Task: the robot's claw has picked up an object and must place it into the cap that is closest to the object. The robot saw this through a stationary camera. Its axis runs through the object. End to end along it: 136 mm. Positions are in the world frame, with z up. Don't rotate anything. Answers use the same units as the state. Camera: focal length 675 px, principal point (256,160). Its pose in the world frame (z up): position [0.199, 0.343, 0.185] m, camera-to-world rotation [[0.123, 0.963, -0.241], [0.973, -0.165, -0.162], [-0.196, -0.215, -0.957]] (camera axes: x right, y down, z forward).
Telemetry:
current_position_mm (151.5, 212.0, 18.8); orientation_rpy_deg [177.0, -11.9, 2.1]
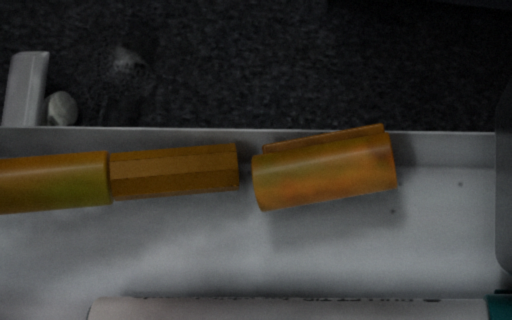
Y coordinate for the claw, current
212.0
